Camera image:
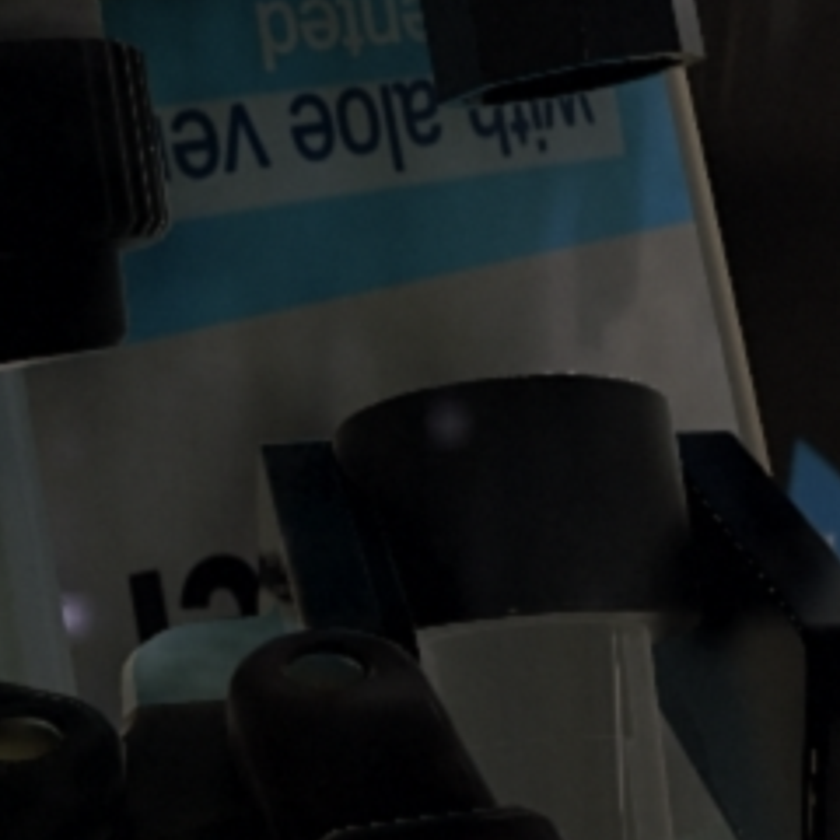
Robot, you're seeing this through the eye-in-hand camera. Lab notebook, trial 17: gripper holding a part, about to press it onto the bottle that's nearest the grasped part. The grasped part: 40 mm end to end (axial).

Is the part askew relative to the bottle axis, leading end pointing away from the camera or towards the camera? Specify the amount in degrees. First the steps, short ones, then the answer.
If it were straight, the part would be seen about 92° from end-on
It's seen about 76° from end-on
Its rear end leans 92 - 76 = 16° towards the camera, so its leading end points away from the camera
Answer: away, 16°

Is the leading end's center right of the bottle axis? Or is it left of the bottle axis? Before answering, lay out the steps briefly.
Leading end at (498, 416), bottle at (571, 82)
Gap along the axis ≈ 24.7 mm
Pushed straight on, it lands at (441, 106)
Its miss has a component of 131.8 px left
Scale that way ≈ 12.93 px/mm
Offset = 131.8 / 12.93 = 10.2 mm
Answer: left

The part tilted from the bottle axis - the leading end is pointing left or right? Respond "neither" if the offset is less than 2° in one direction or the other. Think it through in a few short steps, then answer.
Leading end at (498, 416)
20 mm back along its center line: (531, 678)
If it were straight, that would be at (546, 675)
The difference has a component of 12.6 px left
At about 13.42 px/mm, that's 12.6 / 13.42 = 0.9 mm
Its rear end leans asin(0.9 / 20) = 3° that way, so its leading end points right
Answer: right
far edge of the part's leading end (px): (508, 453)
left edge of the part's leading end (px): (333, 435)
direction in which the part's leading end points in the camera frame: [-0.06, -0.93, 0.36]
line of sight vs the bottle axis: 83°
